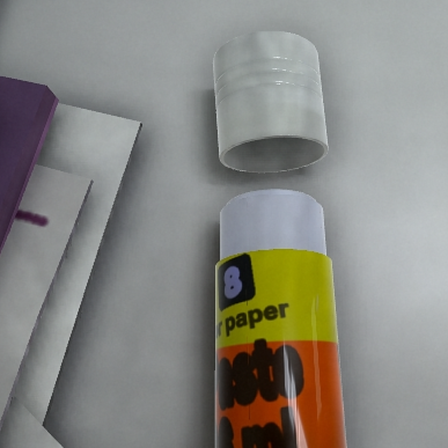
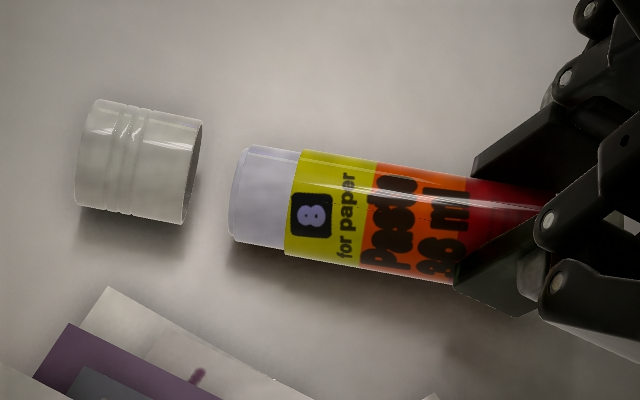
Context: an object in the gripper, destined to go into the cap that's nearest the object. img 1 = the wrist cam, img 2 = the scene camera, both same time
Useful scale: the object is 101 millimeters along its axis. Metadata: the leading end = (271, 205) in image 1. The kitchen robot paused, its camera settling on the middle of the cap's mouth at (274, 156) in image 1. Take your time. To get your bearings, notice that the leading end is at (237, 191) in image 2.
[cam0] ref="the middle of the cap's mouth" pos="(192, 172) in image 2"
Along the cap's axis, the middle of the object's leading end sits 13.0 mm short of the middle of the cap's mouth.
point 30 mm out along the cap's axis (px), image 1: (284, 268)
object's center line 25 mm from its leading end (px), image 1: (275, 300)
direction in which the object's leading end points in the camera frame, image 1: [-0.05, -0.93, 0.37]
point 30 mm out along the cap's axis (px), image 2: (300, 194)
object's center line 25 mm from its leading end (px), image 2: (327, 207)
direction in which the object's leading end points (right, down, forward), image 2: [-0.98, -0.17, 0.08]
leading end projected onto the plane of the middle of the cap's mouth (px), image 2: (190, 182)
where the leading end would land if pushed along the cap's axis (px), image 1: (267, 159)
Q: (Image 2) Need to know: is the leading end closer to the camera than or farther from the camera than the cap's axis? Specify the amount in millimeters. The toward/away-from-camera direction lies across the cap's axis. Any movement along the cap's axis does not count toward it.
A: 0.8 mm farther
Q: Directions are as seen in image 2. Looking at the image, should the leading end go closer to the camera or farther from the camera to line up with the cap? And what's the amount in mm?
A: 0.8 mm closer
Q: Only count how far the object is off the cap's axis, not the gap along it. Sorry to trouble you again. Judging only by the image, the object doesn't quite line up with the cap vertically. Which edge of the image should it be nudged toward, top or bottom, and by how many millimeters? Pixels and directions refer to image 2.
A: Top, 2.6 mm
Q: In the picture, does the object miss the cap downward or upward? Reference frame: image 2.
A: It misses downward in the picture.
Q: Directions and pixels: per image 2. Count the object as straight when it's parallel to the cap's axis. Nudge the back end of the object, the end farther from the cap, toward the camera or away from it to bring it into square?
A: Away from it
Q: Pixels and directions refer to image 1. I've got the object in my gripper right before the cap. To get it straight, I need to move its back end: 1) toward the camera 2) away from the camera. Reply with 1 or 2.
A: 2
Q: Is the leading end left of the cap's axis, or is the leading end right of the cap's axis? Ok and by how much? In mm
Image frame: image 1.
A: 1.9 mm left
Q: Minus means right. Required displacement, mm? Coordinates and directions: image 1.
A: -1.9 mm
